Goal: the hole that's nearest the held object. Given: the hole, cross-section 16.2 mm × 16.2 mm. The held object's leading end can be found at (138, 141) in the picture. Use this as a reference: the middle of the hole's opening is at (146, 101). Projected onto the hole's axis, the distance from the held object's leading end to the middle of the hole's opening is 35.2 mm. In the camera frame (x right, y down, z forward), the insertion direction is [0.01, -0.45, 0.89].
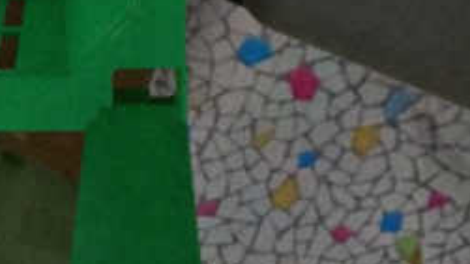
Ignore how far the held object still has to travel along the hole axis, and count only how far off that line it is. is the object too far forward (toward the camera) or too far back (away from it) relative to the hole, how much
too far forward, 4.6 mm

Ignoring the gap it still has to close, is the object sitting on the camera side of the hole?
Yes

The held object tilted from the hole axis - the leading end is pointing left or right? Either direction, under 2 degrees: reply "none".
none
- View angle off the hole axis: 20 degrees
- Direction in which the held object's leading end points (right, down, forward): [0.02, -0.46, 0.89]
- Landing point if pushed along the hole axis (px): (136, 83)
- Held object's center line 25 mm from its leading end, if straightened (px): (141, 193)
